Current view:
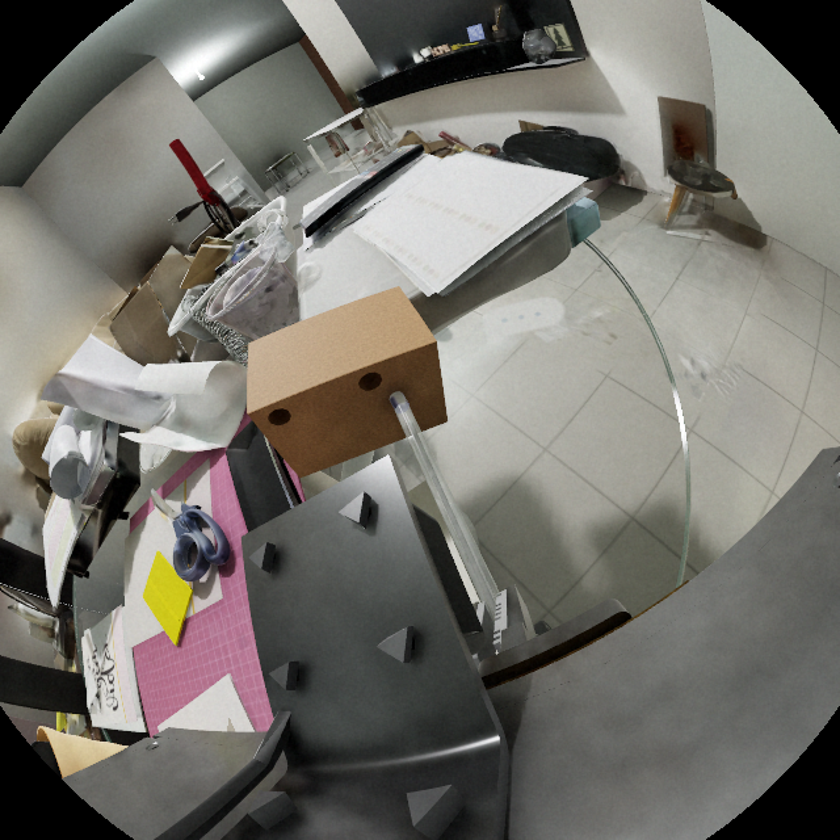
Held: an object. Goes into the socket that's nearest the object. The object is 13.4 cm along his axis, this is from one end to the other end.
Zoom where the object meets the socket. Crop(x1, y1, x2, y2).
crop(320, 350, 460, 490)
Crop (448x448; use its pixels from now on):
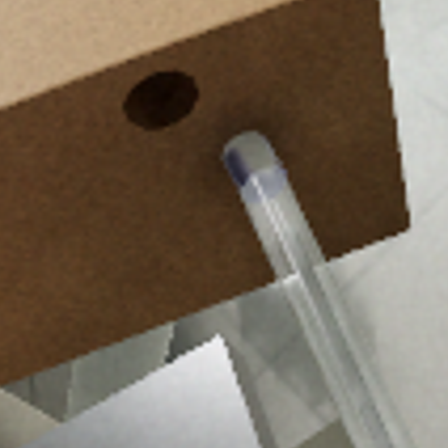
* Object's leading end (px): (243, 149)
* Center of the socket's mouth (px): (161, 100)
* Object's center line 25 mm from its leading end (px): (295, 260)
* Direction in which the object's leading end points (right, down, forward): [-0.35, -0.71, 0.61]
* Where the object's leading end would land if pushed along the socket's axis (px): (237, 134)
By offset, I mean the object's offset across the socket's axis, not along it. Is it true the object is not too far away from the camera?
No
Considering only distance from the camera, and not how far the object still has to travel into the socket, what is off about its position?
It is too far from the camera
